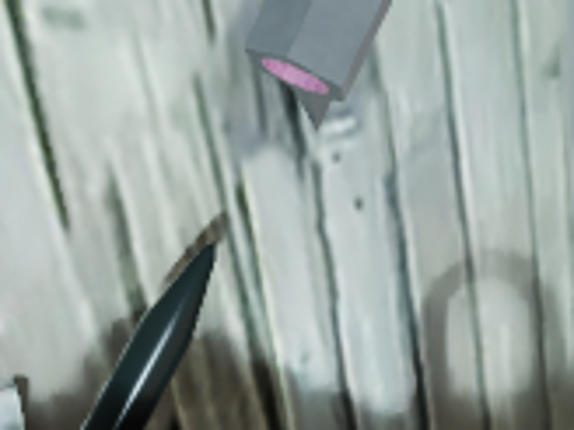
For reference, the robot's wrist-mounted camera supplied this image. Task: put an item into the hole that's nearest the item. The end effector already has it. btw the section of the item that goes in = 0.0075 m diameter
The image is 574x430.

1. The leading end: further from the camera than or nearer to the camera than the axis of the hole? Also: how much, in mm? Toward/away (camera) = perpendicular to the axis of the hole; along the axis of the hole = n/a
Hard to tell from this view: probably between 9.0 mm nearer and 2.0 mm further. I'd look again from closer, or from another side.
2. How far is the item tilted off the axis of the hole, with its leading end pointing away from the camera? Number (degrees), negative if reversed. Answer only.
5
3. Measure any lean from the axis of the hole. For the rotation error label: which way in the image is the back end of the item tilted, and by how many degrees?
Left, 3°
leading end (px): [215, 239]
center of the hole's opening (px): [294, 76]
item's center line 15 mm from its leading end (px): [163, 335]
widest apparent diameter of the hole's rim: 64 px
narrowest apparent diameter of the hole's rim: 14 px
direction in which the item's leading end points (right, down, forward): [0.48, -0.87, 0.11]
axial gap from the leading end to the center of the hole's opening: 26.2 mm
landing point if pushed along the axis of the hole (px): [295, 71]
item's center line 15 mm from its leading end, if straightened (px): [169, 336]
